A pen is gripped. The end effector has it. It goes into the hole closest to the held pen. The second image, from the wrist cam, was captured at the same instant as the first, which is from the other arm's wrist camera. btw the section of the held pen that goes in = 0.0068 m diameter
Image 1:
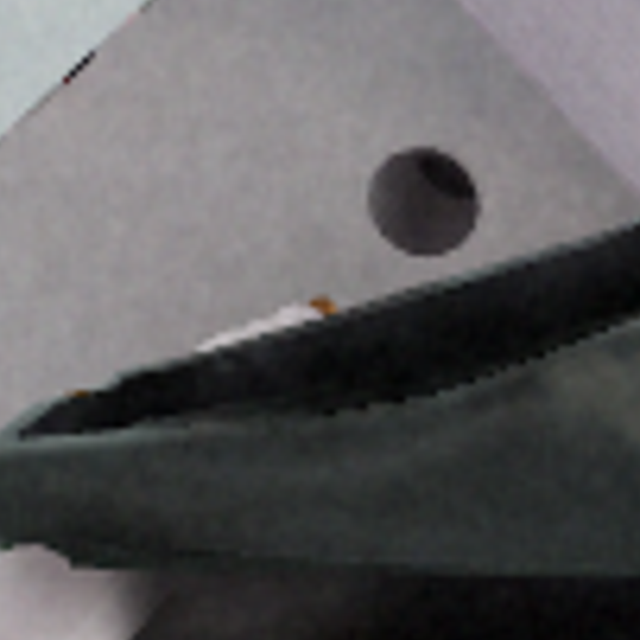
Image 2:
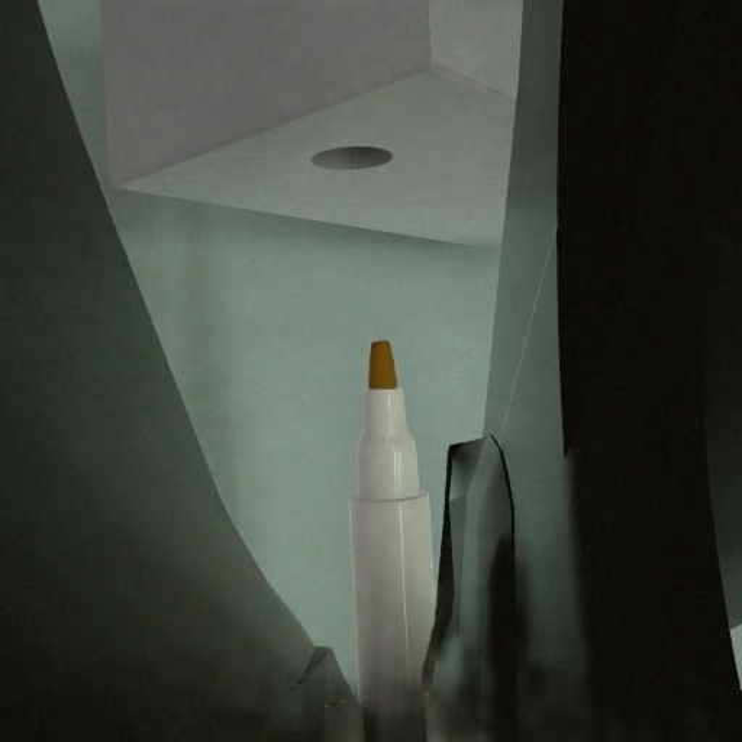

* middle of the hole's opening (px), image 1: (423, 202)
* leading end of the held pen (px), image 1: (324, 308)
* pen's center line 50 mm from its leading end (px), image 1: (85, 573)
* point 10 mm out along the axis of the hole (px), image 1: (391, 241)
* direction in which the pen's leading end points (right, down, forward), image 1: [0.08, -0.28, 0.96]
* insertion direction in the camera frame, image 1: [0.06, -0.28, 0.96]
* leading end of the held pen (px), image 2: (380, 340)
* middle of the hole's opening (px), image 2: (352, 158)
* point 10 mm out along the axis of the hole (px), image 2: (357, 250)
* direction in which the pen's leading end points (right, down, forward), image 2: [-0.05, -1.00, -0.01]
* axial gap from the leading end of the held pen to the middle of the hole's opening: 20 mm
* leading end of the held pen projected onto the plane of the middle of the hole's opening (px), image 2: (370, 164)
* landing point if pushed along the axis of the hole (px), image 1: (392, 226)
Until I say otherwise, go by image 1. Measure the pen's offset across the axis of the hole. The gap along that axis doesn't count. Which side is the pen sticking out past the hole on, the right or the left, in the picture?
left
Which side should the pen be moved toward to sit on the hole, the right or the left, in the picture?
right
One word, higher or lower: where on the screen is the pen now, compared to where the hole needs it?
lower
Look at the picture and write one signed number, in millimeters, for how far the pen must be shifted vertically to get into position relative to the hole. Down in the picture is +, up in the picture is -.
-2 mm
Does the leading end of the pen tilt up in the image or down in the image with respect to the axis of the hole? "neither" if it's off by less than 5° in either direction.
neither
